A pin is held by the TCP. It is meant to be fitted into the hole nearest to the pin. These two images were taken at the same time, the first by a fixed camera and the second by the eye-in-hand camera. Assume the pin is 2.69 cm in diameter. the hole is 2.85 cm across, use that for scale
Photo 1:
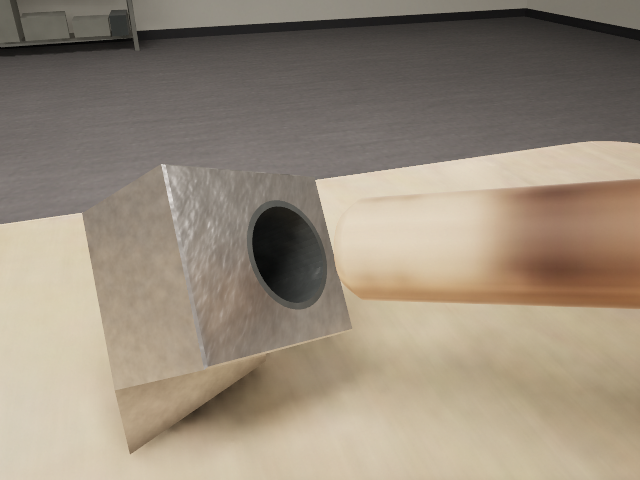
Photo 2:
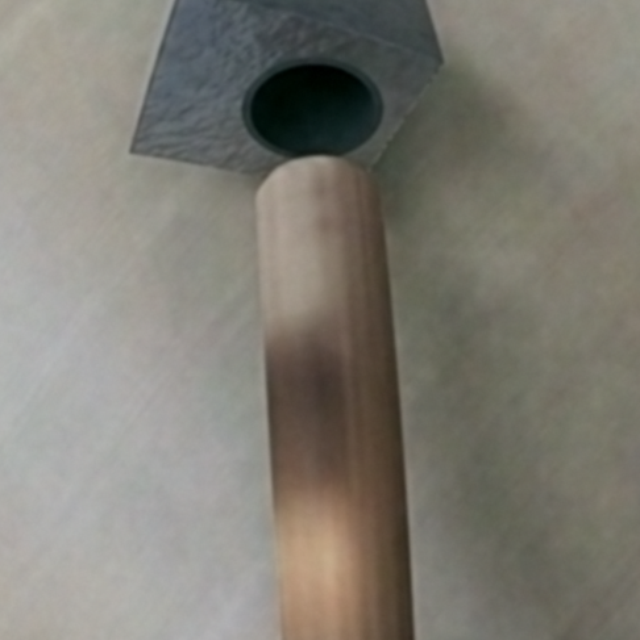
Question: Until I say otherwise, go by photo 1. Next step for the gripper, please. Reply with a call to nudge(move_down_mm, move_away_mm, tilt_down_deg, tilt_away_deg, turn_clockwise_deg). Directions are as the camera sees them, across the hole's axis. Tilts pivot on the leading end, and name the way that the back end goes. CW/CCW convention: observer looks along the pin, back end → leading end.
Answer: nudge(-4.8, -1.5, -16, -6, 0)
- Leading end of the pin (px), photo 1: (353, 249)
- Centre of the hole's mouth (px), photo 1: (289, 253)
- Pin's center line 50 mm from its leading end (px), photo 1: (553, 245)
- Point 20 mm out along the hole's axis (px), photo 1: (343, 233)
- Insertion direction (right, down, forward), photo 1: [-0.74, 0.28, 0.61]
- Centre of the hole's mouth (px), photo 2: (312, 111)
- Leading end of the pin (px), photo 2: (317, 181)
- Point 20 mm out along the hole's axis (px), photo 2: (315, 163)
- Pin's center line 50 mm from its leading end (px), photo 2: (332, 391)
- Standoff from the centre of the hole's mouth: 20.6 mm
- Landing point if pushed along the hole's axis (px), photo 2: (314, 127)
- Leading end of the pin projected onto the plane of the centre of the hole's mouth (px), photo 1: (298, 268)
